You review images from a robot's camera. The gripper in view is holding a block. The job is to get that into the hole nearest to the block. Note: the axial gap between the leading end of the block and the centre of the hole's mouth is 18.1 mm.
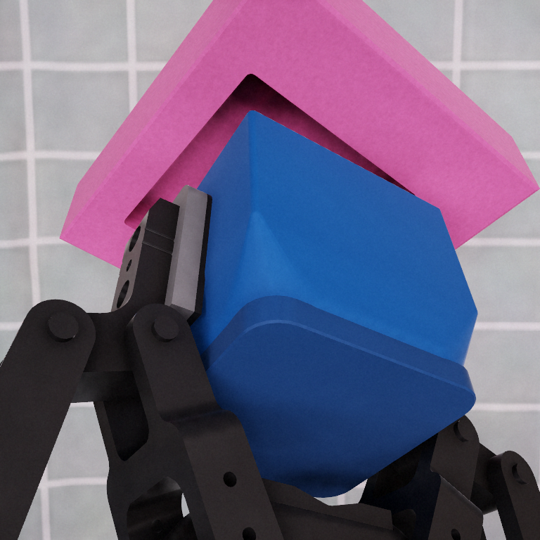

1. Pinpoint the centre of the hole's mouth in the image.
(267, 209)

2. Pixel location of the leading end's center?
(287, 239)

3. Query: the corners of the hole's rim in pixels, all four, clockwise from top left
(249, 71), (417, 196), (280, 308), (122, 222)

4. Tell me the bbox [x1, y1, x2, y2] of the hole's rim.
[122, 71, 417, 308]

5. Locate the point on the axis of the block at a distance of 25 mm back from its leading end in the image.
(293, 305)

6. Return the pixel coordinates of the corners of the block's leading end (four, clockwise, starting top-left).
(250, 107), (442, 209), (314, 332), (143, 268)

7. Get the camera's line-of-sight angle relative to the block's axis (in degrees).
43

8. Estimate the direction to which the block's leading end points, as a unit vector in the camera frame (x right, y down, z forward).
[-0.04, -0.71, 0.70]

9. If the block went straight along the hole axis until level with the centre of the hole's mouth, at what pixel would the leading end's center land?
(285, 200)

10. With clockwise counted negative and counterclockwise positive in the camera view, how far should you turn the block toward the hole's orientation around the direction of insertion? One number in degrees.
-7°

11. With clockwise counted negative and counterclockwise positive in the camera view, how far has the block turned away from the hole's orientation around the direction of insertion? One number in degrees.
+7°

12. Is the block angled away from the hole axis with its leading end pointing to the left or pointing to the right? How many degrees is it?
1° left

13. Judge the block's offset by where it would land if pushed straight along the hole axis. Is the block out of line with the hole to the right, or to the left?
right

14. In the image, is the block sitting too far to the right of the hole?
Yes
